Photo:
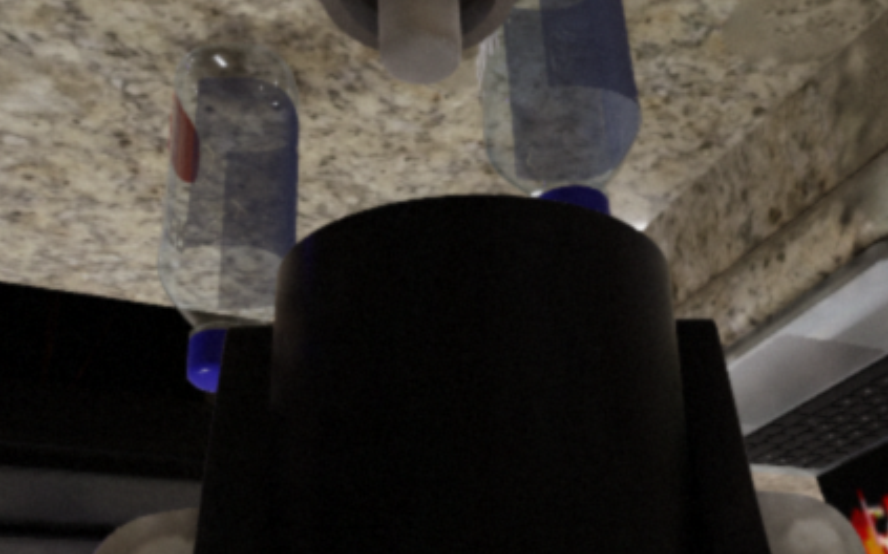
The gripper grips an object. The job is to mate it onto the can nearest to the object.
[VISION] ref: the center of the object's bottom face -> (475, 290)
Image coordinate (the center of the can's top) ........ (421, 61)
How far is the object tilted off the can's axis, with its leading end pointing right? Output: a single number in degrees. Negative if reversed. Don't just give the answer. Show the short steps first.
Leading end at (475, 290)
30 mm back along its center line: (482, 513)
If it were straight, that would be at (490, 509)
The difference has a component of 7.7 px left
At about 8.27 px/mm, that's 7.7 / 8.27 = 0.9 mm
Its back end leans asin(0.9 / 30) = 2° that way, so its leading end points right
So: 2
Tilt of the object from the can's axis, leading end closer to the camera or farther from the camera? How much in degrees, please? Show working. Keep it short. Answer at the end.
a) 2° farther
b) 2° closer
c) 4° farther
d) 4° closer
If it were straight, the object would be seen about 61° from end-on
It's seen about 65° from end-on
Its back end leans 65 - 61 = 4° farther from the camera, so its leading end points closer to the camera
So: d
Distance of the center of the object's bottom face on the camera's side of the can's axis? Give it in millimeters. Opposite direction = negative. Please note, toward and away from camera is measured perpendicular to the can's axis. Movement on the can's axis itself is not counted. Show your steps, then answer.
Leading end at (475, 290), can at (421, 61)
Gap along the axis ≈ 36.6 mm
Pushed straight on, it lands at (462, 74)
Its miss has a component of 14.0 px farther from the camera
Scale that way ≈ 4.61 px/mm
Offset = 14.0 / 4.61 = 3.0 mm
So: -3.0
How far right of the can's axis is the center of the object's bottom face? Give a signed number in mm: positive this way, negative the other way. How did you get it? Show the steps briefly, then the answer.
Leading end at (475, 290), can at (421, 61)
Gap along the axis ≈ 36.6 mm
Pushed straight on, it lands at (462, 74)
Its miss has a component of 39.8 px right
Scale that way ≈ 6.82 px/mm
Offset = 39.8 / 6.82 = 5.8 mm
So: 5.8
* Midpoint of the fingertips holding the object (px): (475, 347)
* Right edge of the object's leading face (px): (666, 286)
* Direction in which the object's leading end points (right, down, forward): [-0.05, -0.93, 0.37]
